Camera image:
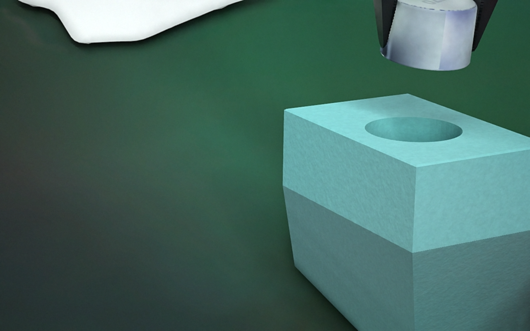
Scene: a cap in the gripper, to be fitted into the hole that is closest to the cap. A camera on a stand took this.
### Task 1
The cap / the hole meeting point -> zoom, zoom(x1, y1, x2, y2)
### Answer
zoom(320, 0, 530, 210)
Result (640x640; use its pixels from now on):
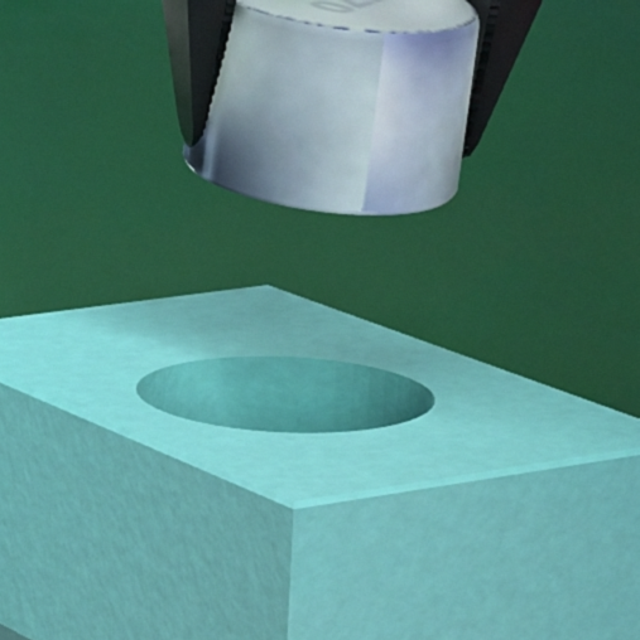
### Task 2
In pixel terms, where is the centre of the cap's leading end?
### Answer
[319, 173]
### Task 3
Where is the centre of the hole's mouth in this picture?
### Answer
[285, 393]
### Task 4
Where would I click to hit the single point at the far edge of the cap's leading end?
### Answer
[321, 137]
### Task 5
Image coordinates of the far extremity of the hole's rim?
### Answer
[287, 356]
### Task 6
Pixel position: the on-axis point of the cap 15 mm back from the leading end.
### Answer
[337, 49]
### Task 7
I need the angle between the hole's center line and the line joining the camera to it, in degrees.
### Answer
75
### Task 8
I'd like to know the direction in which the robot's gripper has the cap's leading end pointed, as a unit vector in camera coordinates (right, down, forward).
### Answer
[-0.10, 0.93, 0.36]
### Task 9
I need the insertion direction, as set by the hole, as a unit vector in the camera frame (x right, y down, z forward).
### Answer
[-0.01, 0.96, 0.28]
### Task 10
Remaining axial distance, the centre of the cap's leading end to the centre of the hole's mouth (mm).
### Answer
24.3 mm
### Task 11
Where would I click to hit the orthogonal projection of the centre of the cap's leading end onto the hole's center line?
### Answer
[294, 188]
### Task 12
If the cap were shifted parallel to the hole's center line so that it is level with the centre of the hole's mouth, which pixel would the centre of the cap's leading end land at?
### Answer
[309, 375]
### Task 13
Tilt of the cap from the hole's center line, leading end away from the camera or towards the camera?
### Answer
Away
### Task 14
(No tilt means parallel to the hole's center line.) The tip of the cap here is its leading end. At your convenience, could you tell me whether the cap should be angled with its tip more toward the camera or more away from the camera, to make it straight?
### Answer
Toward
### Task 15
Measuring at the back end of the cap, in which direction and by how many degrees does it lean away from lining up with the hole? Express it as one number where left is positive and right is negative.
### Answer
-5°
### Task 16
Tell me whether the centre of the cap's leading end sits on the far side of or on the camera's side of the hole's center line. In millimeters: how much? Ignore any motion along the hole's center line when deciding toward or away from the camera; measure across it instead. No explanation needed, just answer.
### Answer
9.0 mm to the far side
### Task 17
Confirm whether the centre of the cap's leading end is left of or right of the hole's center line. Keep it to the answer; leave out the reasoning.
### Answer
Right
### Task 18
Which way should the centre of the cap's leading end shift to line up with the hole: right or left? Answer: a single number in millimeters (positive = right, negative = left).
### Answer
-2.7
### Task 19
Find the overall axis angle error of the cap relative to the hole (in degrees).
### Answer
7
